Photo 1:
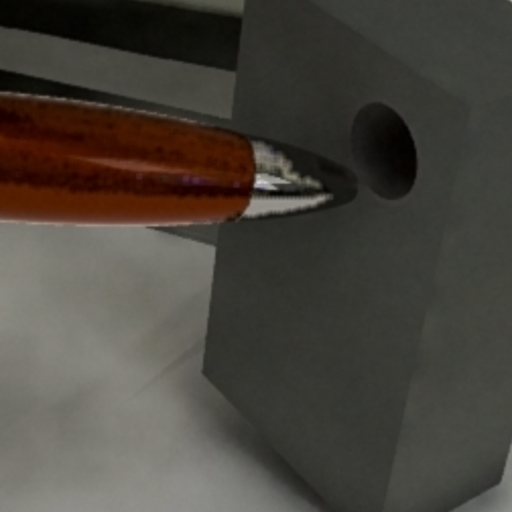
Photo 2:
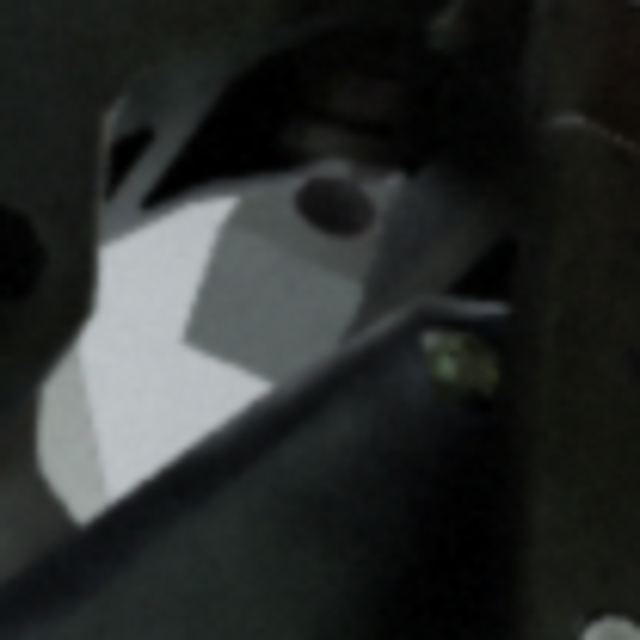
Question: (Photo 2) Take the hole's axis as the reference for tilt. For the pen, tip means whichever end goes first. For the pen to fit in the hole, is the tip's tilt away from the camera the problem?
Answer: Yes

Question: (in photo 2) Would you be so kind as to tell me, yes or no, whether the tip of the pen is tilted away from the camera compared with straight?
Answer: Yes

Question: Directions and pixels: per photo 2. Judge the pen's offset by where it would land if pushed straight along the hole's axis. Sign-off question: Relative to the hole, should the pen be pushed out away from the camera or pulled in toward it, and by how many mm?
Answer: In toward the camera, 4.3 mm

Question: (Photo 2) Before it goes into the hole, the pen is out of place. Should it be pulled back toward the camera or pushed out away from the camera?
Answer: Pulled back

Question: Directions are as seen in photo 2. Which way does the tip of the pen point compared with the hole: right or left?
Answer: Left

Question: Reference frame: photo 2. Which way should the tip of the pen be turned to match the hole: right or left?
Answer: Right

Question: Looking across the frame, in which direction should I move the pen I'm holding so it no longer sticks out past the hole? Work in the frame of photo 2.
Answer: To the left.
